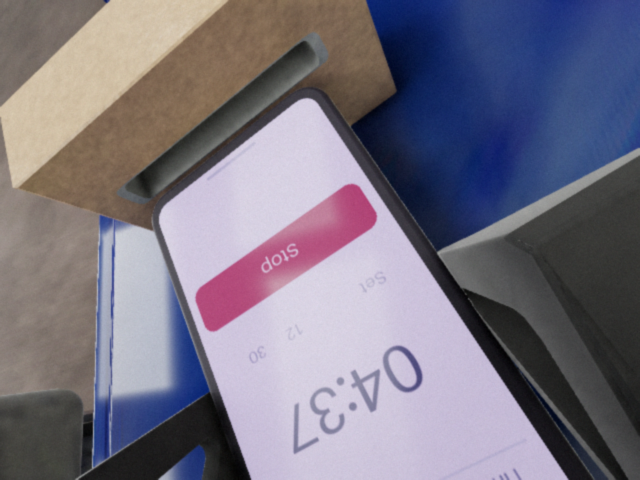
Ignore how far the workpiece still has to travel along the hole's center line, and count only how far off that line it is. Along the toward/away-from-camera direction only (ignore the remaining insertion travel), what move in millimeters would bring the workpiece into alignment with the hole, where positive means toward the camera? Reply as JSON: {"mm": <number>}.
{"mm": 6}

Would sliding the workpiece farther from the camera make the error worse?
Yes

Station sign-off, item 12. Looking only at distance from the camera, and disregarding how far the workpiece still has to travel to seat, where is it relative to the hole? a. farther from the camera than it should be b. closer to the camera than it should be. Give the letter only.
a
